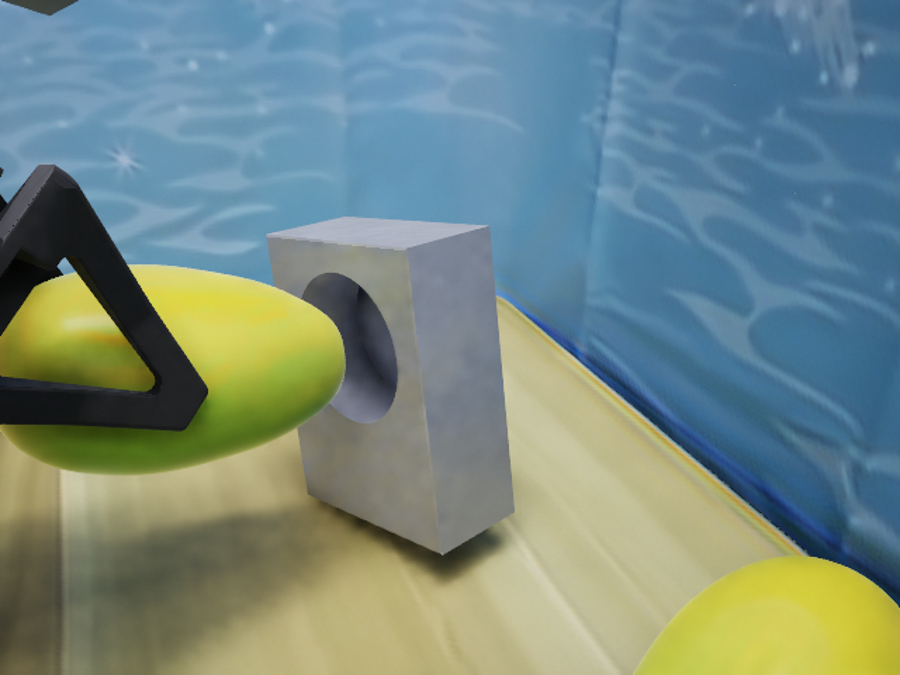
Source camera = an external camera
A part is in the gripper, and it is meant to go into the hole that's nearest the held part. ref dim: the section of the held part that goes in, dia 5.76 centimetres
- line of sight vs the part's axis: 60°
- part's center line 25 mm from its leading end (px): (266, 361)

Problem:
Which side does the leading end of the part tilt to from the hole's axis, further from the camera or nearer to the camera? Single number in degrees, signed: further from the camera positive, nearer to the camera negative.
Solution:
-2

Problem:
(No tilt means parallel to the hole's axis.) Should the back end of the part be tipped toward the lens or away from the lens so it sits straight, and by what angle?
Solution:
Toward the lens, 2°
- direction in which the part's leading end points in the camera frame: [0.79, -0.03, 0.61]
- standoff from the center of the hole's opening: 10 mm
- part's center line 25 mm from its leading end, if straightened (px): (270, 379)
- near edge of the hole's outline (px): (390, 333)
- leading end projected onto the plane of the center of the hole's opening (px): (349, 351)
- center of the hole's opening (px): (345, 348)
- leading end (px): (328, 358)
